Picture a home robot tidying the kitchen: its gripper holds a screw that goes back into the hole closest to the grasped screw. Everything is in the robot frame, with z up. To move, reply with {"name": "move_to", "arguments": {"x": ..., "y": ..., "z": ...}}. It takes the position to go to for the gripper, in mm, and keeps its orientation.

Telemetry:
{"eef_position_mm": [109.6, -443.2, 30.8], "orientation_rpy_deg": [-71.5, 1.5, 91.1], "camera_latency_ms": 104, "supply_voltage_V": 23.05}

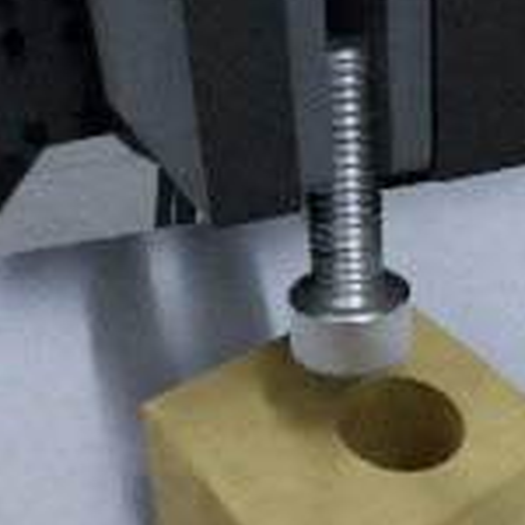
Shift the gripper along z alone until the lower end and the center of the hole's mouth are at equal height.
{"name": "move_to", "arguments": {"x": 109.6, "y": -443.2, "z": 21.0}}
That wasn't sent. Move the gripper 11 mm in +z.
{"name": "move_to", "arguments": {"x": 109.6, "y": -443.2, "z": 41.8}}
